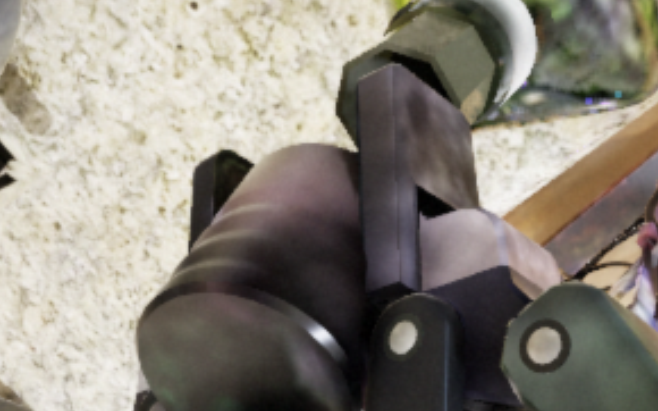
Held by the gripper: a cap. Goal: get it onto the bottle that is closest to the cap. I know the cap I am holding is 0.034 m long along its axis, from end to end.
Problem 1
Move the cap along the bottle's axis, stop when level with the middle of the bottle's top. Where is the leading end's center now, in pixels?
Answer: (402, 151)

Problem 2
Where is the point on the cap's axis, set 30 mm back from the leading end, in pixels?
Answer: (256, 359)

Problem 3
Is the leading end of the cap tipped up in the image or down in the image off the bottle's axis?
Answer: Up

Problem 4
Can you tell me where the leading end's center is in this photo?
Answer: (330, 228)

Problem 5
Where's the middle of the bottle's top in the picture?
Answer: (396, 107)

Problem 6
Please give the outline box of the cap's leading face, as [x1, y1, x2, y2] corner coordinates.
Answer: [239, 142, 425, 304]

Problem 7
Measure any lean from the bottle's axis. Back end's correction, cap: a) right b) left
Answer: b

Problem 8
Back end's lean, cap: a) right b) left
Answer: a

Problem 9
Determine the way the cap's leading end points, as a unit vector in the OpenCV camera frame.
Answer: [0.27, -0.51, 0.82]

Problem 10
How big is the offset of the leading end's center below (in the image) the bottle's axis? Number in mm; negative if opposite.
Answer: +8.8

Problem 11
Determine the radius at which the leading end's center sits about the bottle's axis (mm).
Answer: 8.9 mm

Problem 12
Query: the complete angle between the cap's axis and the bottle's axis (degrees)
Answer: 10 degrees
